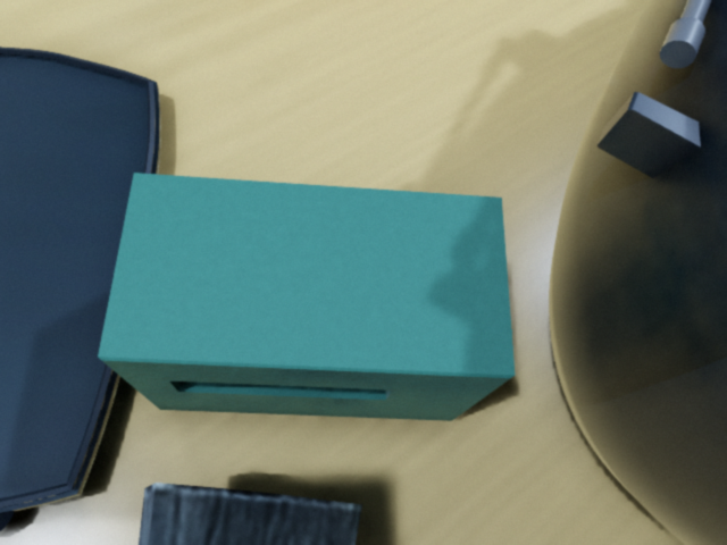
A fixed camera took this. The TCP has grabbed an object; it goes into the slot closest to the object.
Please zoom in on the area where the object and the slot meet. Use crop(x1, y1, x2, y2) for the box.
crop(110, 125, 530, 545)
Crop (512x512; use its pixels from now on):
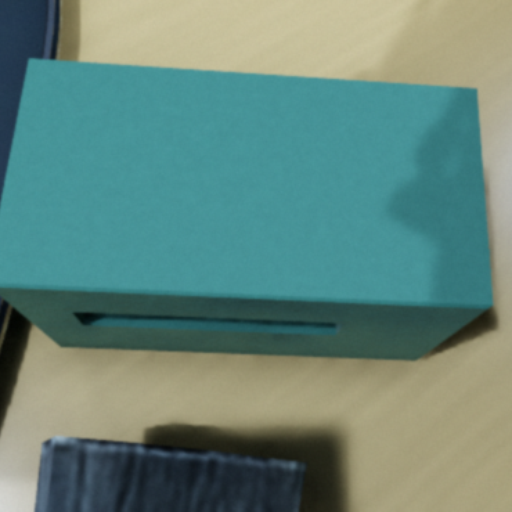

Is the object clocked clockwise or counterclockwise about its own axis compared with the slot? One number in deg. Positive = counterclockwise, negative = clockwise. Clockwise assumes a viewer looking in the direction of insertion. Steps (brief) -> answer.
Across its leading end, its midline runs from [49, 436] to [295, 464]
Matched to the slot, that would run from [48, 445] to [312, 457]
So it's rolled about 25° clockwise
Answer: -25

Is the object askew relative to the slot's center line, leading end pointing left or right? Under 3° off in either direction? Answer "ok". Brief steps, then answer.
Leading end at [181, 451]
10 mm back along its center line: [175, 511]
If it were straight, that would be at [176, 511]
The difference has a component of 1.3 px left
At about 5.72 px/mm, that's 1.3 / 5.72 = 0.2 mm
Its tail end leans asin(0.2 / 10) = 1° that way, so its leading end points right
Answer: ok

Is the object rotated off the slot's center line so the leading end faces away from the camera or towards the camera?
away

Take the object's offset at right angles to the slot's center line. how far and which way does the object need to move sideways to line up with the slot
3.5 mm right

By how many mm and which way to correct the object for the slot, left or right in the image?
3.5 mm right
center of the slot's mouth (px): [210, 324]
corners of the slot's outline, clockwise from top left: [71, 311], [344, 323], [336, 335], [83, 325]
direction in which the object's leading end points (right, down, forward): [0.03, -0.88, 0.48]
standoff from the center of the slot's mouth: 23.3 mm
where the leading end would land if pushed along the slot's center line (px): [192, 324]
